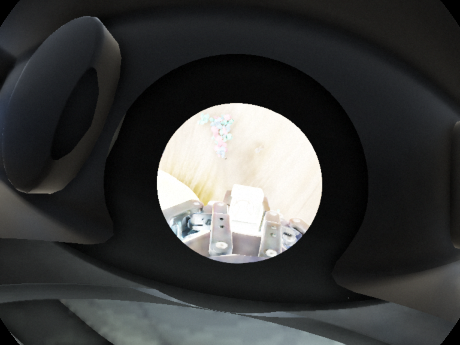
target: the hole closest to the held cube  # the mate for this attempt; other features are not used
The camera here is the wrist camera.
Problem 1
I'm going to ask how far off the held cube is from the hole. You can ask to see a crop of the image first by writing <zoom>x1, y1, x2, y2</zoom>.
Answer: <zoom>180, 170, 280, 270</zoom>
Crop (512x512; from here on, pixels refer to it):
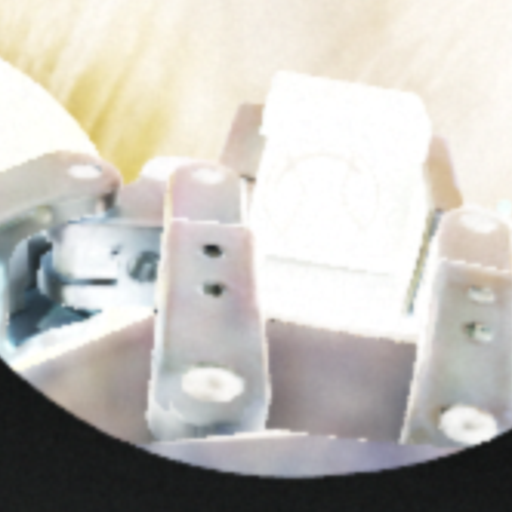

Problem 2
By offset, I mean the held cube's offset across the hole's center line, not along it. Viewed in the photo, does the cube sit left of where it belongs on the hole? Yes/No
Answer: Yes

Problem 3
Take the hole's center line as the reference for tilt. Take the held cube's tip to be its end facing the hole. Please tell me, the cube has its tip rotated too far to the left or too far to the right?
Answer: Too far to the left.

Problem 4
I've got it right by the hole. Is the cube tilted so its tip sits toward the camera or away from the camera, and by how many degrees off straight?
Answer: Tip toward the camera, 4°

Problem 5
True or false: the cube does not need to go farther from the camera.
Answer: False

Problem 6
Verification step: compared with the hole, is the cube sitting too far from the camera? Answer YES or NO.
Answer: NO

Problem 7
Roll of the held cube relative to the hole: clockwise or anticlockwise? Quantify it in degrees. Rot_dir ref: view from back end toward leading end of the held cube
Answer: 5° anticlockwise

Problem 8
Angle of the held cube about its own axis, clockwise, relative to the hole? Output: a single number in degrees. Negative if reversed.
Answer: -5
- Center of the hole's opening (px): [332, 241]
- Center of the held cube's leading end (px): [321, 238]
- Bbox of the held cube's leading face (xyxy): [239, 202, 400, 278]
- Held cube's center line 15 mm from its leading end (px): [335, 167]
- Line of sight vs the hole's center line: 66°
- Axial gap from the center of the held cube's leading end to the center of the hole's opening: 5.6 mm
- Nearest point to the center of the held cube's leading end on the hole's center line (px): [335, 217]
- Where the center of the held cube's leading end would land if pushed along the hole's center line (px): [319, 262]
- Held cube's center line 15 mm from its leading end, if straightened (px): [329, 168]
